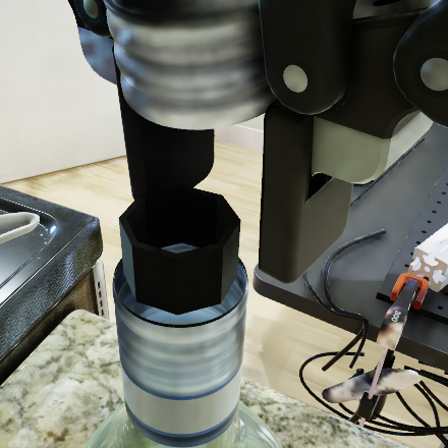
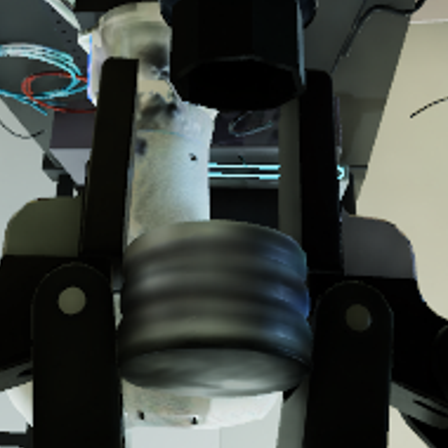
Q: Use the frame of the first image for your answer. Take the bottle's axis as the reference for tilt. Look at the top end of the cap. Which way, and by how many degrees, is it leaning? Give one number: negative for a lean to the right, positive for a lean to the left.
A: +6°
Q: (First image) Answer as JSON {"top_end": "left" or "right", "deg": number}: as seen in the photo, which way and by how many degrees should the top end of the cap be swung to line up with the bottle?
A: {"top_end": "right", "deg": 6}
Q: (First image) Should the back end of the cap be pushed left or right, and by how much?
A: Right, 6°
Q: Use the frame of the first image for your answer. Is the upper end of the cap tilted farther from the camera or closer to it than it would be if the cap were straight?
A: closer
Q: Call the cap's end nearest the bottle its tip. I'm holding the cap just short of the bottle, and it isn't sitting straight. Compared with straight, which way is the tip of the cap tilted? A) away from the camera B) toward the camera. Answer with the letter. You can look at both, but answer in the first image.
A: A
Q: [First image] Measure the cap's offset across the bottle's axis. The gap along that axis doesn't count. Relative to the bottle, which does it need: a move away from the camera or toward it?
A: toward
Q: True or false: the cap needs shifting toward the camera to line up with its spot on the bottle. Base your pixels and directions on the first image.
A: True
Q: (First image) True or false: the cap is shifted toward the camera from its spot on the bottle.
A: False
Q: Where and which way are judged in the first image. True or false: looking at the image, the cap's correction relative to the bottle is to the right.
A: False
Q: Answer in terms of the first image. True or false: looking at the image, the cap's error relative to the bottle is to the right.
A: True
